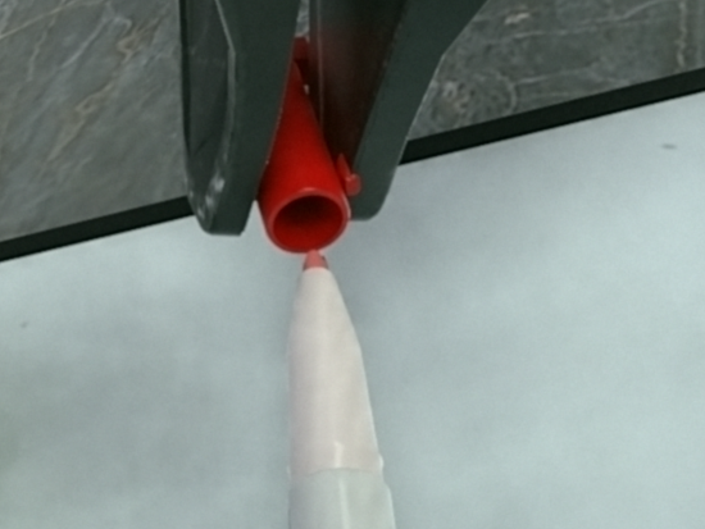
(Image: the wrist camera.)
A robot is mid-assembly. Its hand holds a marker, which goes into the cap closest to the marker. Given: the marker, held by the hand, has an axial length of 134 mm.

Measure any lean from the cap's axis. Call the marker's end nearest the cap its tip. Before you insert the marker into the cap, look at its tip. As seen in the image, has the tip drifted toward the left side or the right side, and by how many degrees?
The right side, 9 degrees
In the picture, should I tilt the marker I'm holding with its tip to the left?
Yes
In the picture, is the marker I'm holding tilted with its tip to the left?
No
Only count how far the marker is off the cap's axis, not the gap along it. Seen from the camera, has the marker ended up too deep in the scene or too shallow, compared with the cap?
Too deep
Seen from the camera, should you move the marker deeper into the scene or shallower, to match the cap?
Shallower
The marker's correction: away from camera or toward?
Toward the camera.
